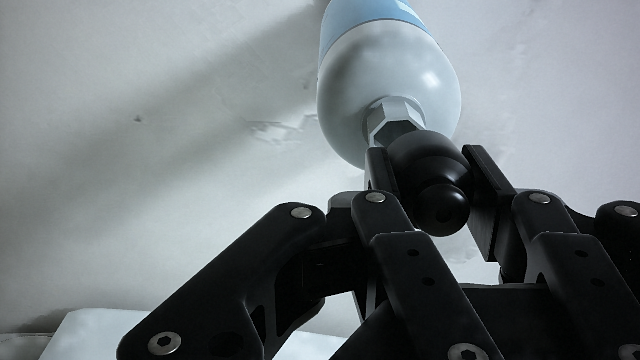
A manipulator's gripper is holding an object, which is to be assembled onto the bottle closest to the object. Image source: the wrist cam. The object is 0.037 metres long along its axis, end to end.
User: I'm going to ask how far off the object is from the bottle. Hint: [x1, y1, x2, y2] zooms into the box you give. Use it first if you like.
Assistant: [300, 80, 490, 270]
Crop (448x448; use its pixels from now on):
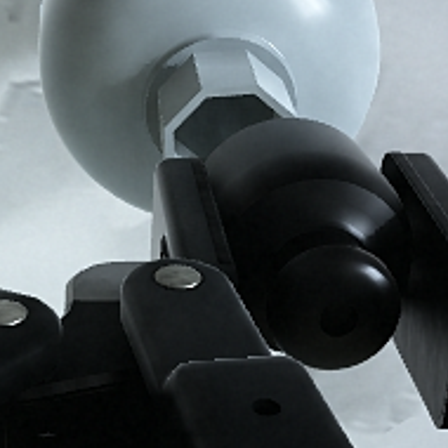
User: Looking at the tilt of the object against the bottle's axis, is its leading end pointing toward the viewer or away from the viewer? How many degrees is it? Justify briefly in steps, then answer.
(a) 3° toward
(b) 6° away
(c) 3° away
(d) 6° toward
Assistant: If it were straight, the object would be seen about 29° from end-on
It's seen about 23° from end-on
Its tail end leans 29 - 23 = 6° toward the viewer, so its leading end points away from the viewer
Answer: b
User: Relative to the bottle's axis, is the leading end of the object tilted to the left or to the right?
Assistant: Left
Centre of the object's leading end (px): (282, 207)
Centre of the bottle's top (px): (231, 148)
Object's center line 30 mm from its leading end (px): (326, 295)
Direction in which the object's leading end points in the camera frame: [0.00, -0.38, 0.93]
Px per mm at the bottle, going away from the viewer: 5.7
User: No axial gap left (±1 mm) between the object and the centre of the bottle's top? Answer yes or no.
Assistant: No
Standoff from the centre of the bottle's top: 21.1 mm
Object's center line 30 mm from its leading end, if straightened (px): (319, 320)
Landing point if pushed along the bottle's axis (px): (262, 145)
